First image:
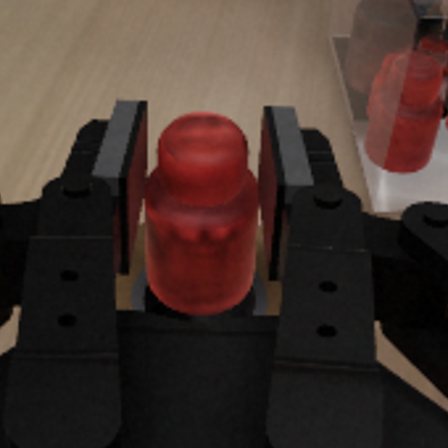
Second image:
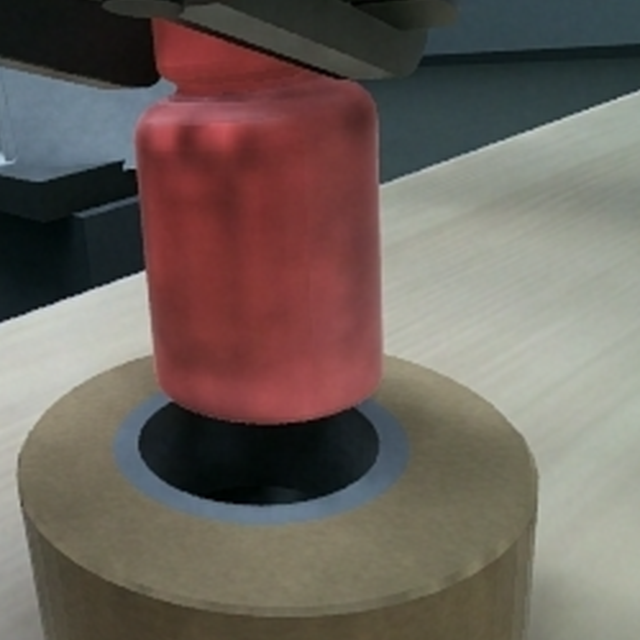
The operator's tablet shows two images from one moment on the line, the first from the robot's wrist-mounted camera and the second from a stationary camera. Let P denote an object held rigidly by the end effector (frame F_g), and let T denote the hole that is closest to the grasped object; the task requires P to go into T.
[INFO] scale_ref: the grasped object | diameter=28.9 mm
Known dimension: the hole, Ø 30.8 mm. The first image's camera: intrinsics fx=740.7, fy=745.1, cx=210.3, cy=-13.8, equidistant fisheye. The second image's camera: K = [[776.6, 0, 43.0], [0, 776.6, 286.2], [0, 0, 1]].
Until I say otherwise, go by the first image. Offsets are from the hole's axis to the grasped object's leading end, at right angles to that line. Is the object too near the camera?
No
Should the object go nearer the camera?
Yes
